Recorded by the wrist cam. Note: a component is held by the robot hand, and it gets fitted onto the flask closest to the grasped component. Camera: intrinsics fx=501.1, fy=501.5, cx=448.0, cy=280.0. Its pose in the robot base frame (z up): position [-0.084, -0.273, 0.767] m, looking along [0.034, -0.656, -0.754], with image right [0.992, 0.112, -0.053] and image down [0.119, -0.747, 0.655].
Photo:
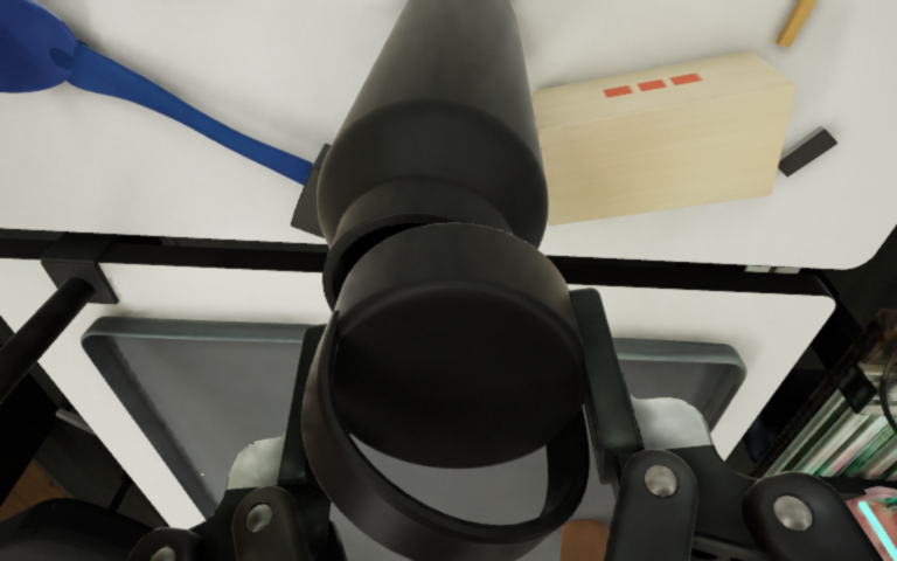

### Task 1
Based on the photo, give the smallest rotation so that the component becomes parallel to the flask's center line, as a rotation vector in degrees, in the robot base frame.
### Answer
[5, -1, 0]
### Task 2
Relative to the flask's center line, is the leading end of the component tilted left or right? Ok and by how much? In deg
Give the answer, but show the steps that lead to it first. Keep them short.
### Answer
Leading end at (455, 323)
50 mm back along its center line: (448, 510)
If it were straight, that would be at (443, 520)
The difference has a component of 3.5 px right
At about 5.56 px/mm, that's 3.5 / 5.56 = 0.6 mm
Its rear end leans asin(0.6 / 50) = 1° that way, so its leading end points left
Final answer: Left, 1 degree
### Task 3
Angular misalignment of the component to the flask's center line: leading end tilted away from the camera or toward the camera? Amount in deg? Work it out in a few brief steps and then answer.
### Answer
If it were straight, the component would be seen about 46° from end-on
It's seen about 41° from end-on
Its rear end leans 46 - 41 = 5° toward the camera, so its leading end points away from the camera
Final answer: Away, 5 degrees
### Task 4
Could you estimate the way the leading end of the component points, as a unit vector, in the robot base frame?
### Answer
[-0.01, -0.08, -1.00]
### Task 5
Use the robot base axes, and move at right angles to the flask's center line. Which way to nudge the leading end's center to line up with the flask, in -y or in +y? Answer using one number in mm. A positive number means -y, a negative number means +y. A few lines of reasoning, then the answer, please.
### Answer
Move right ≈ -9.8 mm, along [1.00, 0.03, 0.00]
Move away from the camera ≈ -1.9 mm, along [0.03, -1.00, 0.00]
y: -9.8 × 0.03 + -1.9 × -1.0 = 1.6 mm
Final answer: -1.6
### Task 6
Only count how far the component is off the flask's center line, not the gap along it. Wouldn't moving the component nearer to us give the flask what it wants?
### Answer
Yes
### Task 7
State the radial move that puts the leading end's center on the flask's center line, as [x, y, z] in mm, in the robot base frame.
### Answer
[-9.9, 1.7, 0.0]
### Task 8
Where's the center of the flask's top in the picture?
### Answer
(420, 295)
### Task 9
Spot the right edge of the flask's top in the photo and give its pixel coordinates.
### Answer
(518, 305)
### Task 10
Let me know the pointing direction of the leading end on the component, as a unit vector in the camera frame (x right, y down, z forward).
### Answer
[0.03, -0.60, 0.80]
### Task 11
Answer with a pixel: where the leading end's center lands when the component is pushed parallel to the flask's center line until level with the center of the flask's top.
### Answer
(456, 304)
